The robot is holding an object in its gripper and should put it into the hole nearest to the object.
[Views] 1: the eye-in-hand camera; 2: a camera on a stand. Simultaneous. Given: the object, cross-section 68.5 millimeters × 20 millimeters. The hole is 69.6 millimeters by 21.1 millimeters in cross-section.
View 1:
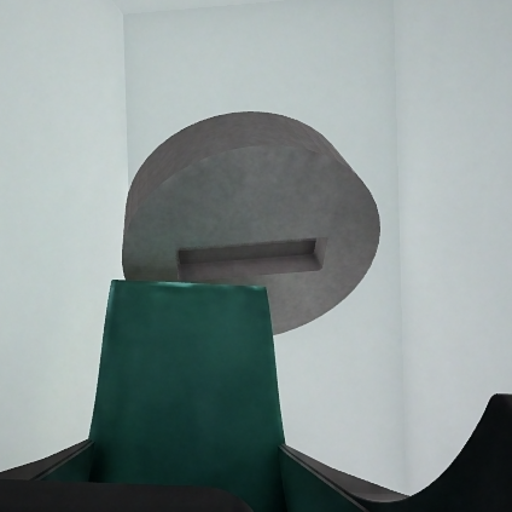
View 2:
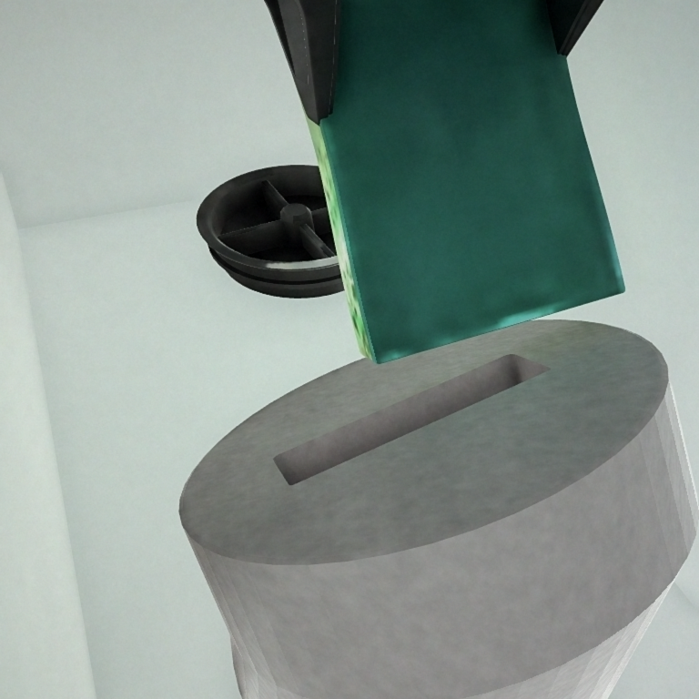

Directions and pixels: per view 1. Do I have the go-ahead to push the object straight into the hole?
Not yet. Swing the object's back end 6.7 degrees to the right and 6.0 degrees toward the viewer, pivoting on its leading end. Roll it 4.0 degrees anticlockwise, as seen from its back end. Move the object 32 mm to the right and 4 mm toward the viewer. Then slide it straight in.
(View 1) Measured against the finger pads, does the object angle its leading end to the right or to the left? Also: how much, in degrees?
0.0 degrees
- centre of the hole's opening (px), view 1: (251, 259)
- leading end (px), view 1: (187, 295)
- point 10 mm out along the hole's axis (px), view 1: (256, 276)
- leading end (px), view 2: (491, 326)
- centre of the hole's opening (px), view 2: (410, 413)
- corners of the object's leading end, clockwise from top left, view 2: (360, 358), (590, 291), (627, 292), (377, 366)
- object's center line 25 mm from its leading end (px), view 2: (468, 233)
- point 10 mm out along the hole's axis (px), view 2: (397, 377)
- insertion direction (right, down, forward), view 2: [0.32, 0.91, 0.27]
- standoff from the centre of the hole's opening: 10 mm
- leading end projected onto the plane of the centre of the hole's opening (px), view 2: (501, 359)
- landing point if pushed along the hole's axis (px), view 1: (186, 279)
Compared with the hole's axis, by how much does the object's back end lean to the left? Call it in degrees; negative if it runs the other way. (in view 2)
-3.1
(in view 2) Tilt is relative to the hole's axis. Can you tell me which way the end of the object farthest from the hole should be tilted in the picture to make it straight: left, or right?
Left
